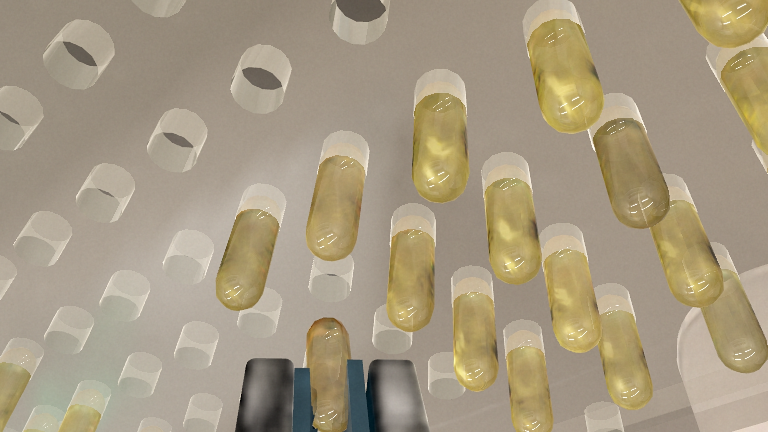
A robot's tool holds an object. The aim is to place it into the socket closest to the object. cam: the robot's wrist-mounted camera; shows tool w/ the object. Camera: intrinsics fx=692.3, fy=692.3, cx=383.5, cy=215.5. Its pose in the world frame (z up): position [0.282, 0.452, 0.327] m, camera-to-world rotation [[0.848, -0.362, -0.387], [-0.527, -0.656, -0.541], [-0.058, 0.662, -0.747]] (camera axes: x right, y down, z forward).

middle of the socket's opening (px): [329, 288]
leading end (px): [326, 324]
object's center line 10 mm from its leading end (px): [329, 373]
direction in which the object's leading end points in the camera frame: [-0.11, -0.52, 0.85]
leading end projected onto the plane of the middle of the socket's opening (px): [330, 297]
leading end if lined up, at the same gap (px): [325, 315]
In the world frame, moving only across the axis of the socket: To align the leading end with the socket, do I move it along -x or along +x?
+x
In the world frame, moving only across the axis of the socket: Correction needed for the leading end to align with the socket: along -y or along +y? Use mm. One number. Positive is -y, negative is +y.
-1.8
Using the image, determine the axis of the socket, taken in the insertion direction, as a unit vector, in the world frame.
[0.00, 0.00, -1.00]
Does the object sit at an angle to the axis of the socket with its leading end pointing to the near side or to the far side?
far side
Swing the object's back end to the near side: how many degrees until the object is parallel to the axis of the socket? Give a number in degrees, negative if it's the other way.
-12
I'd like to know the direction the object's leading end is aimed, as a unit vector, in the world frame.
[-0.23, -0.06, -0.97]
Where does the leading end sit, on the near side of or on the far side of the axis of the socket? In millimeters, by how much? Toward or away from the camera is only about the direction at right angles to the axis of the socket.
far side, 2.0 mm
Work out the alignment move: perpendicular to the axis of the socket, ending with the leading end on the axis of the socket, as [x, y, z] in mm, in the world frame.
[1.0, 1.8, 0.0]
